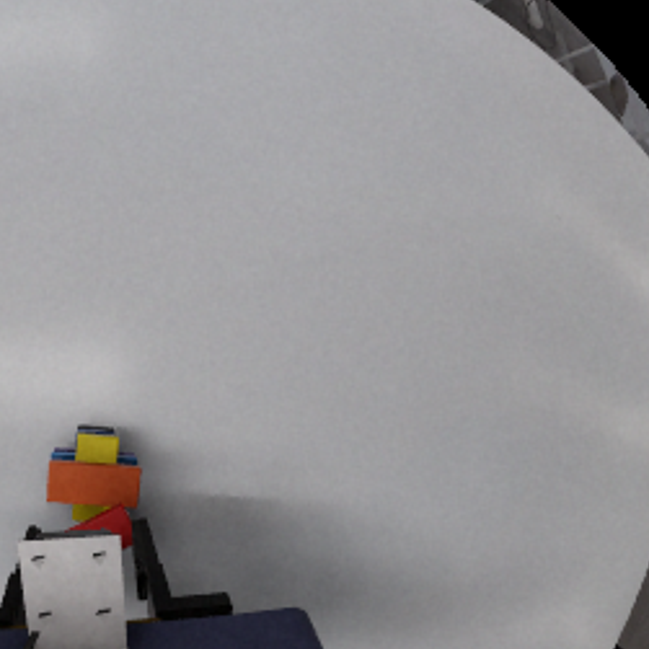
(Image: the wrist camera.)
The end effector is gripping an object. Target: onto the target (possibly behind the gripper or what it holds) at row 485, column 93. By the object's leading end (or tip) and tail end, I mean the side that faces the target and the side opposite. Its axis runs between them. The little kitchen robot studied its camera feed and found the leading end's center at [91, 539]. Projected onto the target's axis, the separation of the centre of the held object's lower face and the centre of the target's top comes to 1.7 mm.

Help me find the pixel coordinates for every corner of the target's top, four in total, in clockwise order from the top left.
[47, 461], [142, 468], [137, 509], [46, 502]
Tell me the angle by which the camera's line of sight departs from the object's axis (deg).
20.3
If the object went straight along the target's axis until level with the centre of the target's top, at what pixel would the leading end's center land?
[91, 537]
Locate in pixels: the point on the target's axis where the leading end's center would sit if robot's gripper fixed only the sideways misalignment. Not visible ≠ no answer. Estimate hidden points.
[93, 486]
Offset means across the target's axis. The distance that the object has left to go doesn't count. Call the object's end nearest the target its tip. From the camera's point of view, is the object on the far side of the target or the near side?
The far side
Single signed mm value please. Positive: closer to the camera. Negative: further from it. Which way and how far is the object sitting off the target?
-26.1
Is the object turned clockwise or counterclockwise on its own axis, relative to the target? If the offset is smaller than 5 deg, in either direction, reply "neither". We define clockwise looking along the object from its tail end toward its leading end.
Counterclockwise
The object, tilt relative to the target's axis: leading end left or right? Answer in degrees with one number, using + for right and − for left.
0.4
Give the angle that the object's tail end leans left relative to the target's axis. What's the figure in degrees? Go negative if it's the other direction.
0.4
